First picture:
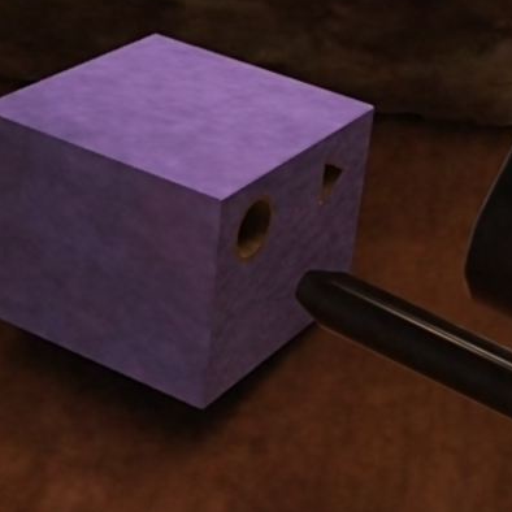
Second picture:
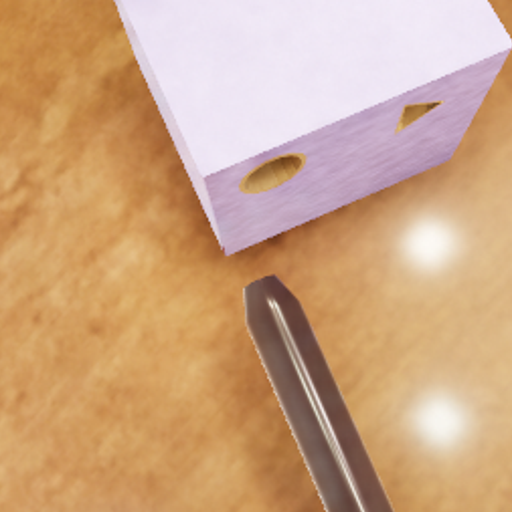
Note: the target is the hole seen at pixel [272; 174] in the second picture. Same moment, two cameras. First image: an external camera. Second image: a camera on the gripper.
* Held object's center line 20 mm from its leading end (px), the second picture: [314, 408]
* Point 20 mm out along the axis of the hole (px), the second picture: [329, 290]
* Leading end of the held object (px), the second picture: [259, 282]
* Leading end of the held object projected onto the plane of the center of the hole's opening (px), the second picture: [220, 198]
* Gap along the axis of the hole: 14.6 mm
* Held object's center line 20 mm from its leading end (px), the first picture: [421, 341]
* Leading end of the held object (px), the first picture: [304, 285]
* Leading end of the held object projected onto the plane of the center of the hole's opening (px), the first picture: [222, 253]
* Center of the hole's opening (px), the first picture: [253, 228]
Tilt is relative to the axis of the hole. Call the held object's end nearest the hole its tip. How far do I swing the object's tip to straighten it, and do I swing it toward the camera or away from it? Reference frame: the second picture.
4.0°, away from the camera
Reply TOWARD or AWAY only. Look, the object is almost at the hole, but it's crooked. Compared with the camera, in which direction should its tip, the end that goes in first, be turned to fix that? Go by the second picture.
AWAY
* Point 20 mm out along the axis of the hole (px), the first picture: [365, 271]
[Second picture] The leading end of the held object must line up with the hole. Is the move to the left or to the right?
Right
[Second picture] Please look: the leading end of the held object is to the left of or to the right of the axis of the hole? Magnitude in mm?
Left, 8.8 mm
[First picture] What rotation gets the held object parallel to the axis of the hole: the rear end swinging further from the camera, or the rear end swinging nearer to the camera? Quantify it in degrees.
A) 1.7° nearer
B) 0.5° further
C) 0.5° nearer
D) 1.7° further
A
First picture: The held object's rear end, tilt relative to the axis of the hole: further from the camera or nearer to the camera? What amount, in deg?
Further, 1.7°
